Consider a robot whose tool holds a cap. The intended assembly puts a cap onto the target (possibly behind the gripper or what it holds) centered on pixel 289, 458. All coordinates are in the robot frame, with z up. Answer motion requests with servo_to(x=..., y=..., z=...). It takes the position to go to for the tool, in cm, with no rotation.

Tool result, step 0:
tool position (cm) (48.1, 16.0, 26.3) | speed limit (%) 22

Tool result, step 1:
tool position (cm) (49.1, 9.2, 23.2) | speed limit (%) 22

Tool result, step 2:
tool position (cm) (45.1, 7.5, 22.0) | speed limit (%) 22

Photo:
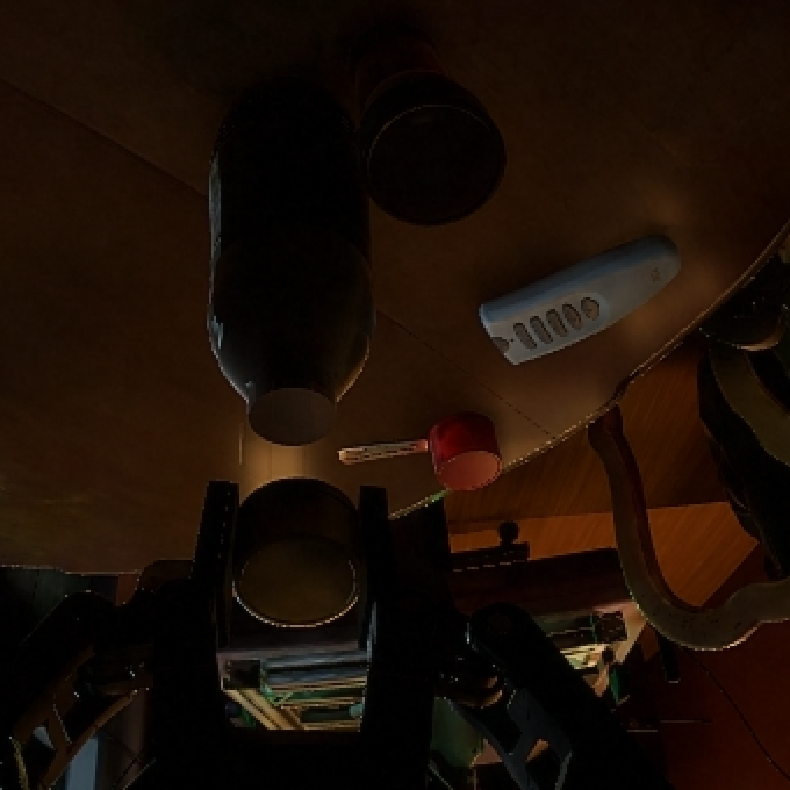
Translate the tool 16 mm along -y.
servo_to(x=45.1, y=5.9, z=22.0)

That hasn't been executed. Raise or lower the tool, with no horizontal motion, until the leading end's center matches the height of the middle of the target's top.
servo_to(x=45.1, y=7.5, z=20.2)

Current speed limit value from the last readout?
22%
